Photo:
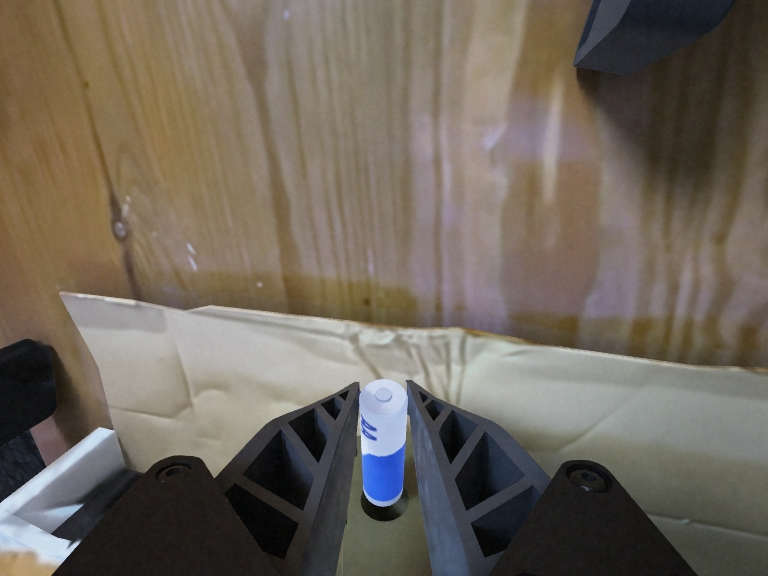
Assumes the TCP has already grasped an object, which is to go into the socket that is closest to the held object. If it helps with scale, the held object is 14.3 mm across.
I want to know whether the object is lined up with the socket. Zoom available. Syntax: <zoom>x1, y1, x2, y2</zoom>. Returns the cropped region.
<zoom>240, 356, 460, 576</zoom>
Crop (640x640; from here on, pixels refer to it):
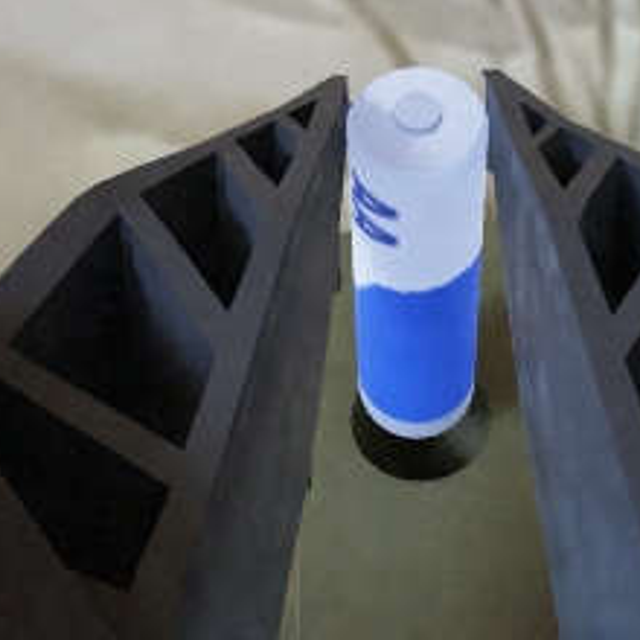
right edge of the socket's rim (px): (491, 414)
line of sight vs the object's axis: 29.2 degrees
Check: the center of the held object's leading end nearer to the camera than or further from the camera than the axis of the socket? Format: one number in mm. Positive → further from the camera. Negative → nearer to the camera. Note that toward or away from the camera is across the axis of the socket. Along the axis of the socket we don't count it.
0.0
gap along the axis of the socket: 5.5 mm
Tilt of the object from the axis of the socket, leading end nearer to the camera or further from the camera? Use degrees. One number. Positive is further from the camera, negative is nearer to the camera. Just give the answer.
12.7
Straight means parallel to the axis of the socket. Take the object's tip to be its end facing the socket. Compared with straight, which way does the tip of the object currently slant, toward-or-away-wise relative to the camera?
Away from the camera
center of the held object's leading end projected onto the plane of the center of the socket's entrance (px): (417, 416)
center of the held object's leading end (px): (416, 383)
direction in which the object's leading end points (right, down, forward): [0.00, 0.84, 0.55]
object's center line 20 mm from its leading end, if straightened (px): (413, 256)
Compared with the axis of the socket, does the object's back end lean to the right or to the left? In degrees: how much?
0.8 degrees right
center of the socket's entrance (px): (420, 416)
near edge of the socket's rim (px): (422, 481)
